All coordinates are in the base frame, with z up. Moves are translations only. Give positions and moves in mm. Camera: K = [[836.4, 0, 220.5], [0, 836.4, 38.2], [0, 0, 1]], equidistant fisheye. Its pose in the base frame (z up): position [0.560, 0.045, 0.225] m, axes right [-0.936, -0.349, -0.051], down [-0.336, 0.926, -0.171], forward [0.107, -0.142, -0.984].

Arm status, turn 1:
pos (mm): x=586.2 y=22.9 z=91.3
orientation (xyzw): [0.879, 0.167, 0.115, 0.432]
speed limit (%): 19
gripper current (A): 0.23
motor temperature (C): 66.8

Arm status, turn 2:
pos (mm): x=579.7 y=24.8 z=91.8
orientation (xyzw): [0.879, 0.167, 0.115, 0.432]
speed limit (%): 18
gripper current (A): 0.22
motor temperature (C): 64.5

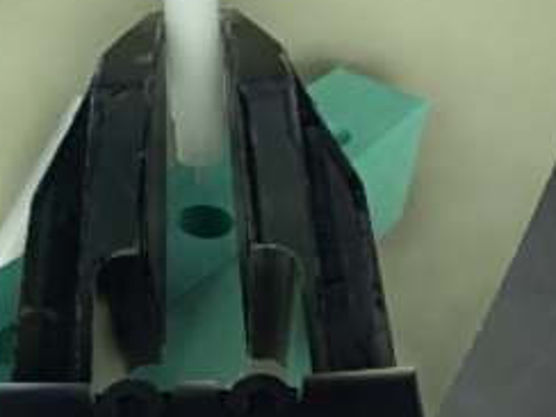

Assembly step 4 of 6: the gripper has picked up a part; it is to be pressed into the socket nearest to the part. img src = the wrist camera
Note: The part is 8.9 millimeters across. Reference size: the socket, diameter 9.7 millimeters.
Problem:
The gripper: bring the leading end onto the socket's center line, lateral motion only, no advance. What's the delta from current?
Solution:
x=-2.8 y=4.3 z=7.7
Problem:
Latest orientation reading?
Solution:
[0.879, 0.167, 0.115, 0.432]
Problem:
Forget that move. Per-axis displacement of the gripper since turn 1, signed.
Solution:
x=-6.5 y=1.9 z=0.5
